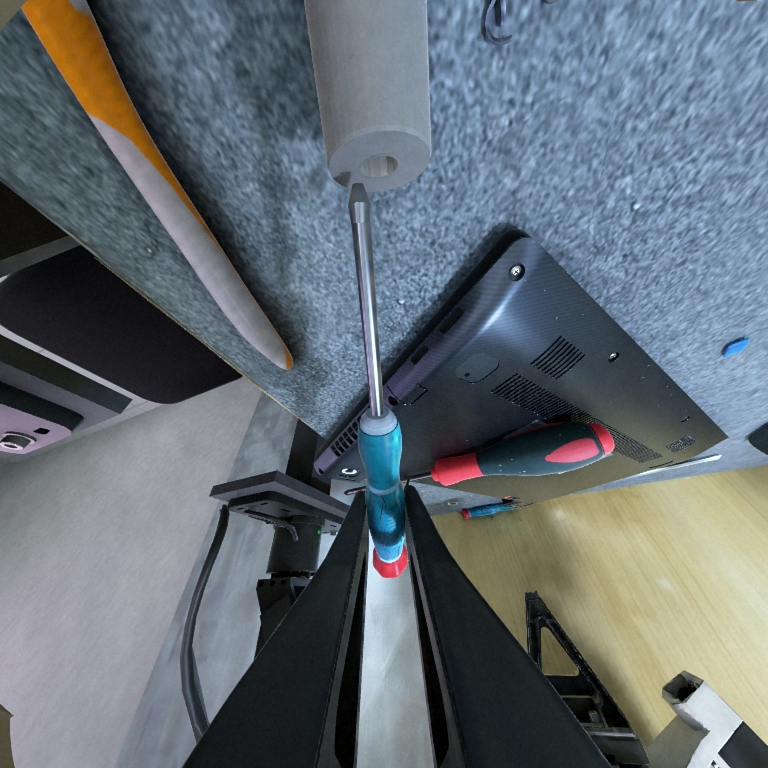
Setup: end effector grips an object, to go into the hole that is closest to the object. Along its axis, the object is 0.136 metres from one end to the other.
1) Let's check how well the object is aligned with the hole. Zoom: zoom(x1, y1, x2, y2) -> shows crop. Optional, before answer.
zoom(240, 130, 460, 350)
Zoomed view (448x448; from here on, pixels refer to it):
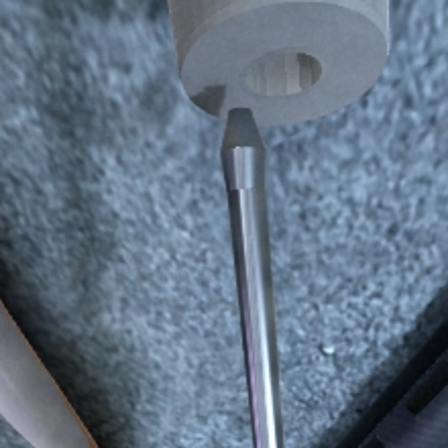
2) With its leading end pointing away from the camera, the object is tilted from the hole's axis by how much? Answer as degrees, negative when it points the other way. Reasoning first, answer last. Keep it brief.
If it were straight, the object would be seen about 67° from end-on
It's seen about 78° from end-on
Its back end leans 78 - 67 = 11° farther from the camera, so its leading end points closer to the camera
Answer: -11
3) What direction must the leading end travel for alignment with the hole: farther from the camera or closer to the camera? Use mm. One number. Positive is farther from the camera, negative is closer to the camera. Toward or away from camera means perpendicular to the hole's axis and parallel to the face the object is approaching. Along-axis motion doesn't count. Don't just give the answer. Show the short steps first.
Leading end at (239, 109), hole at (284, 76)
Gap along the axis ≈ 2.9 mm
Pushed straight in, it lands at (234, 69)
Its miss has a component of 12.9 px closer to the camera
Scale that way ≈ 6.58 px/mm
Offset = 12.9 / 6.58 = 2.0 mm
Answer: 2.0
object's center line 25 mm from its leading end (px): (267, 390)
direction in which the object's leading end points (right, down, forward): [-0.07, -0.87, -0.49]
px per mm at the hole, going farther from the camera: 6.3
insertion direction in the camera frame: [-0.10, -0.95, -0.31]
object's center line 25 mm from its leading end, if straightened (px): (271, 397)
